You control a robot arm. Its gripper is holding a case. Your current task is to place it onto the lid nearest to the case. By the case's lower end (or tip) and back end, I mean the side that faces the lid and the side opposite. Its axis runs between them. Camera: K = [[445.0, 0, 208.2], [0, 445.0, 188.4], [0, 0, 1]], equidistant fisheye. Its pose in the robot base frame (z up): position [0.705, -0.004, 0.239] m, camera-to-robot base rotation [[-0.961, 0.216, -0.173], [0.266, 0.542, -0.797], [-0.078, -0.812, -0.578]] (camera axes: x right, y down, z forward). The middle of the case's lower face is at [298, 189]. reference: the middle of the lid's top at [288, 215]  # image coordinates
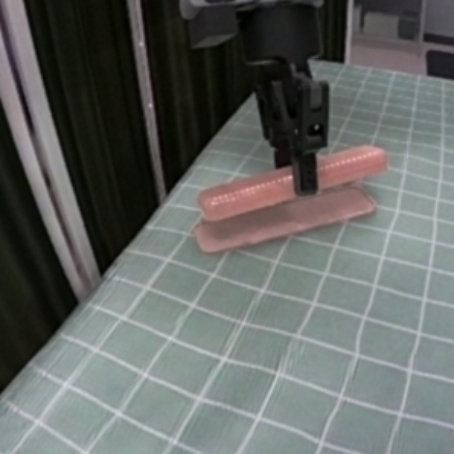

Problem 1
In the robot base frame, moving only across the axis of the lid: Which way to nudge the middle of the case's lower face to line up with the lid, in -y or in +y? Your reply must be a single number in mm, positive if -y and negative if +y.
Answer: 6.6

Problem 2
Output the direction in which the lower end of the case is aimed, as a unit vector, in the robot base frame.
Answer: [-0.06, 0.38, -0.92]

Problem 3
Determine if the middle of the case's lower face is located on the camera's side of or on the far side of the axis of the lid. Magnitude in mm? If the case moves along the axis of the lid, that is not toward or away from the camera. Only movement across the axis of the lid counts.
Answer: Unclear from this view: probably between 7.0 mm to the camera's side and 4.0 mm to the far side. A closer look or another angle would help.

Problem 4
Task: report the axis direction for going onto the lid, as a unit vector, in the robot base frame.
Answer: [0.00, 0.00, -1.00]

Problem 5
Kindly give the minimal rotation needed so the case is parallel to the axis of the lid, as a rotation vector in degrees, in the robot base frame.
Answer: [-22, -4, 0]

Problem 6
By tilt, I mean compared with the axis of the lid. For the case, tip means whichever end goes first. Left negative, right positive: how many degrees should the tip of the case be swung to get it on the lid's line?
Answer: -13°

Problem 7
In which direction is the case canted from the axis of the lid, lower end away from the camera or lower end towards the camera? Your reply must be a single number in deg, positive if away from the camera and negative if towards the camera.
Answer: -19

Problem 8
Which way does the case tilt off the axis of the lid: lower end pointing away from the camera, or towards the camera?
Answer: Towards

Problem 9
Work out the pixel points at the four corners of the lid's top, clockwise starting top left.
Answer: [189, 223], [358, 182], [381, 206], [202, 254]

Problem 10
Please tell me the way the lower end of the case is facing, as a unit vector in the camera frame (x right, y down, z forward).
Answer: [0.23, 0.94, 0.24]

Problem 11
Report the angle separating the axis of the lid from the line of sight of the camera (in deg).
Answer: 51

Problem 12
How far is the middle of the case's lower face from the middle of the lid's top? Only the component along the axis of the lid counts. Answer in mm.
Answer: 34.9 mm

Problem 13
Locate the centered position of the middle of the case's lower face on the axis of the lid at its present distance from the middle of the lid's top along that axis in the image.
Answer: [289, 187]

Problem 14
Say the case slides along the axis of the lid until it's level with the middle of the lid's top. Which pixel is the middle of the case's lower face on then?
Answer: [296, 217]
